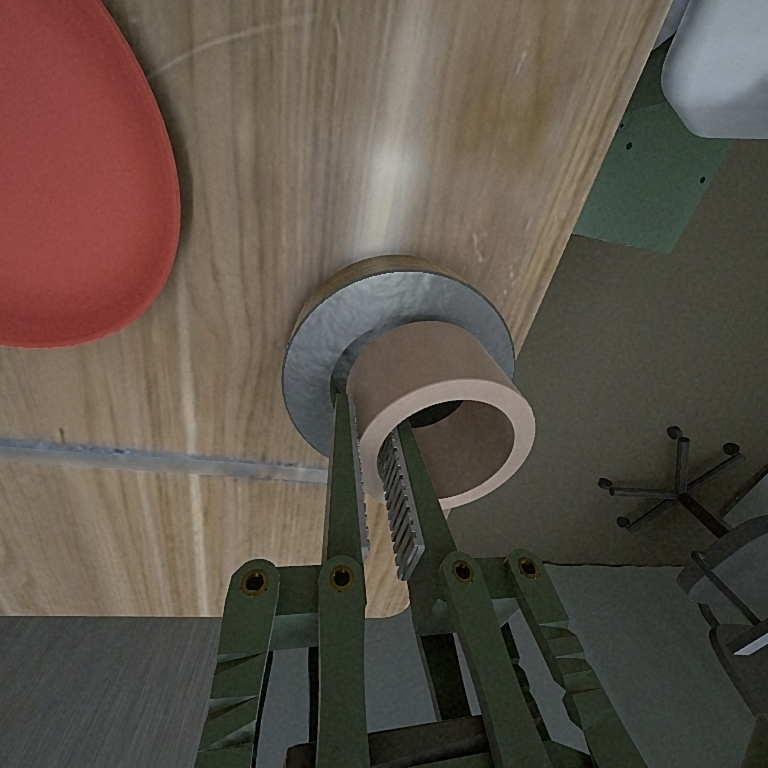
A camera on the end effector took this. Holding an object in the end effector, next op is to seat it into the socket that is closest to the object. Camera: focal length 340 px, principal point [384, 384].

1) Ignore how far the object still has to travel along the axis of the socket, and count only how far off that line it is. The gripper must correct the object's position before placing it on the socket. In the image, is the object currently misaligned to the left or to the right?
To the right
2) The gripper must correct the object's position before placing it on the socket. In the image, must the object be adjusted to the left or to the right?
To the left
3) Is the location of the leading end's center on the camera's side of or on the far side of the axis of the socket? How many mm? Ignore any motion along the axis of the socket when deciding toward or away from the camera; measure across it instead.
Camera's side, 4.2 mm
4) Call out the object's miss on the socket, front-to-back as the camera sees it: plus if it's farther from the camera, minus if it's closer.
-4.2 mm
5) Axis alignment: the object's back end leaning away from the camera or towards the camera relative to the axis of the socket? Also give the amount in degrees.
Away, 6°
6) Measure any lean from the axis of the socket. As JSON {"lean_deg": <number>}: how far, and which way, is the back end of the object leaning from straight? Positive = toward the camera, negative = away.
{"lean_deg": -6}
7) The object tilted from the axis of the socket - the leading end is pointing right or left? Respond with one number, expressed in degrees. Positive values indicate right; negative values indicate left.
-1
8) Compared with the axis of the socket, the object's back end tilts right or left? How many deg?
Right, 1°
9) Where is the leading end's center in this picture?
[418, 387]
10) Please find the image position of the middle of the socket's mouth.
[401, 389]
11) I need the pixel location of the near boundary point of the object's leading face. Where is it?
[400, 325]
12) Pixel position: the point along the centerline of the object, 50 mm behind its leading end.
[446, 455]
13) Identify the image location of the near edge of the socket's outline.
[379, 325]
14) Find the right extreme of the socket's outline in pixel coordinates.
[470, 367]
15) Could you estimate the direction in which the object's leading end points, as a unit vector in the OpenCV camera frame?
[-0.15, -0.57, 0.81]
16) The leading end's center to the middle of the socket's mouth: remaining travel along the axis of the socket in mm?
9.9 mm
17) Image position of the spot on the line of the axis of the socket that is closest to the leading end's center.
[404, 398]
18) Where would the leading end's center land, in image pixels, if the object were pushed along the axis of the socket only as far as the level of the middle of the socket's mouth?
[415, 378]
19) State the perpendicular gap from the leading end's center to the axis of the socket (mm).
10.5 mm
